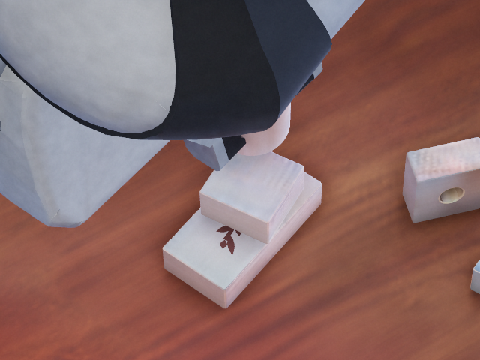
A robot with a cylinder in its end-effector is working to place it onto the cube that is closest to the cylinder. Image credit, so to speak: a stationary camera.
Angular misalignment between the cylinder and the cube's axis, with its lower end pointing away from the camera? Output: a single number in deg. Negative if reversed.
7
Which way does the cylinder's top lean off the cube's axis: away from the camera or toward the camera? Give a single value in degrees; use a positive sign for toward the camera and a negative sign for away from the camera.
7
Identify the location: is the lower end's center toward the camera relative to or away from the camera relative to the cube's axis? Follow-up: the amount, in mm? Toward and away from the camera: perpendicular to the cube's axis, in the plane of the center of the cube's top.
away, 15.8 mm
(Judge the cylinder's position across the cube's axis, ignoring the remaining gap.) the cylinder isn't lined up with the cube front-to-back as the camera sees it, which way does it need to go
forward, toward the camera
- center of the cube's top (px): (251, 178)
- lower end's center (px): (251, 122)
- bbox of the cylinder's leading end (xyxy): [213, 89, 290, 156]
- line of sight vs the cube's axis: 34 deg
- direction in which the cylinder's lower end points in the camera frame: [0.01, 0.46, 0.89]
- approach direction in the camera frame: [0.02, 0.56, 0.83]
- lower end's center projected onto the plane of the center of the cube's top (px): (252, 144)
